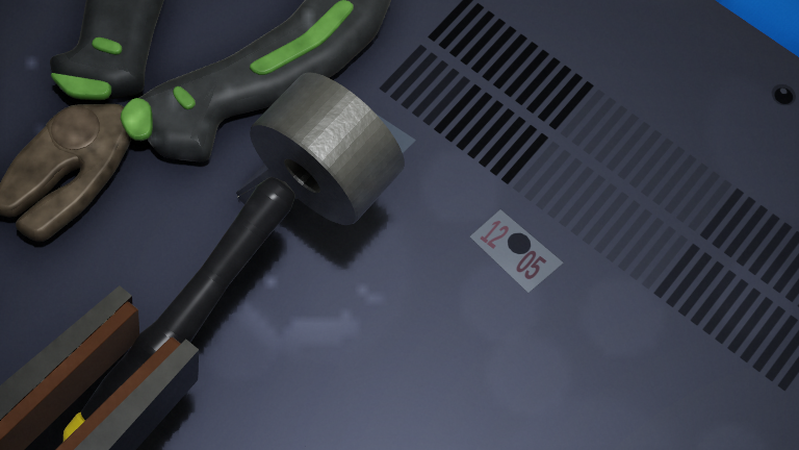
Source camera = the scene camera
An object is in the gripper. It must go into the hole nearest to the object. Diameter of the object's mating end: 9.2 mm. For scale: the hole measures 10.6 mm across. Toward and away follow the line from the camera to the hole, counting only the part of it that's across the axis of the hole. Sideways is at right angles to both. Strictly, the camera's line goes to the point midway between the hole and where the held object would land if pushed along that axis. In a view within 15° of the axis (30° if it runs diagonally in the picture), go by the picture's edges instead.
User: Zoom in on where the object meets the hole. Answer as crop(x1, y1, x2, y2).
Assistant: crop(160, 90, 340, 270)
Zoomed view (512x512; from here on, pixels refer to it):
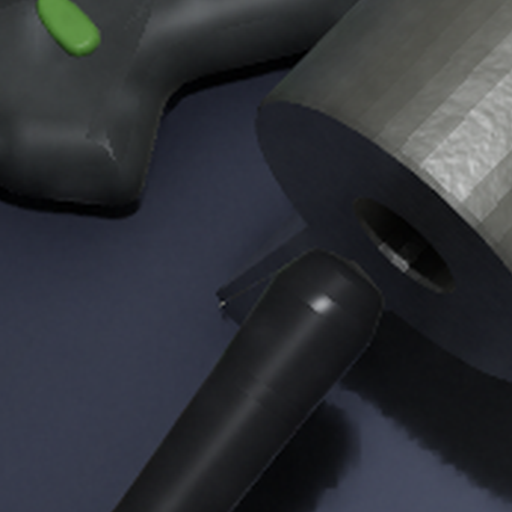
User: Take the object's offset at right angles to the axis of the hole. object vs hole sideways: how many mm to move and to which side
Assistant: 1.7 mm, right
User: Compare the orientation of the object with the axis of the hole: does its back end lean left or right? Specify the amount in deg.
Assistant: Right, 6°
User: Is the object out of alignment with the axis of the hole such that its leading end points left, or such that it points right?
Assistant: Left
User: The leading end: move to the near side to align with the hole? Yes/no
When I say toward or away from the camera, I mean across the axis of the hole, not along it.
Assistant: Yes
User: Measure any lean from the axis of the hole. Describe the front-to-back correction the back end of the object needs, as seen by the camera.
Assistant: Leaning toward the camera
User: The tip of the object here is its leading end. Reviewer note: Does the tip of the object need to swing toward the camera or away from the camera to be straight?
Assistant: The tip needs to swing 16° away from the camera.
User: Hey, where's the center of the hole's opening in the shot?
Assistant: (403, 245)
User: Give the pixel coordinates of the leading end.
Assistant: (357, 263)
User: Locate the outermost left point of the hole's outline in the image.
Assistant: (354, 199)
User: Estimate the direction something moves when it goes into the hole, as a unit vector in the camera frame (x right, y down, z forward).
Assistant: [0.63, -0.71, 0.32]
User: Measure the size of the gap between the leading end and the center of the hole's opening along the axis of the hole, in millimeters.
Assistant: 2.5 mm
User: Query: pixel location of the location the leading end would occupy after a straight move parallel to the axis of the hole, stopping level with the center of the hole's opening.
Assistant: (378, 241)
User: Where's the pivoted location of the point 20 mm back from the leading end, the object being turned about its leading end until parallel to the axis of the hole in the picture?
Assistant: (189, 441)
